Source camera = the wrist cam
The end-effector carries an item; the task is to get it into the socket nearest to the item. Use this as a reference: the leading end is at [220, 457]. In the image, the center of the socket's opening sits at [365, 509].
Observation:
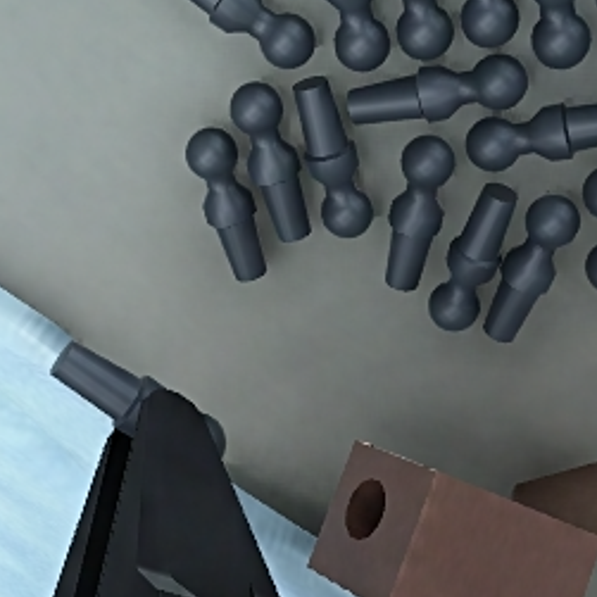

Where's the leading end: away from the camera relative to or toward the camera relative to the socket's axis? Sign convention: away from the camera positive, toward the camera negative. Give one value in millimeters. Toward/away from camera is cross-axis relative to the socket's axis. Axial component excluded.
-2.4
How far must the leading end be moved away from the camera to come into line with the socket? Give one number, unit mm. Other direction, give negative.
2.4
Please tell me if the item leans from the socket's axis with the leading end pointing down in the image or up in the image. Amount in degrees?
11° down
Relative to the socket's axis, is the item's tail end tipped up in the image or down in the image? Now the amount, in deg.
11° up
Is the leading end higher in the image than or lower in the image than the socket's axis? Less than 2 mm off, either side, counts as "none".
none
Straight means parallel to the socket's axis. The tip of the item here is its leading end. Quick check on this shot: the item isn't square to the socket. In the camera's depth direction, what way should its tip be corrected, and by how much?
Away from the camera, 10°
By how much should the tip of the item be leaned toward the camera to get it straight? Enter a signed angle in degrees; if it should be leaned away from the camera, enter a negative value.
-10°
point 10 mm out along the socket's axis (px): [305, 487]
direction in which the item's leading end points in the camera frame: [0.78, 0.56, 0.29]
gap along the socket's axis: 24.5 mm
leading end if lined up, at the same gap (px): [212, 452]
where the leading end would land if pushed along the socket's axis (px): [374, 514]
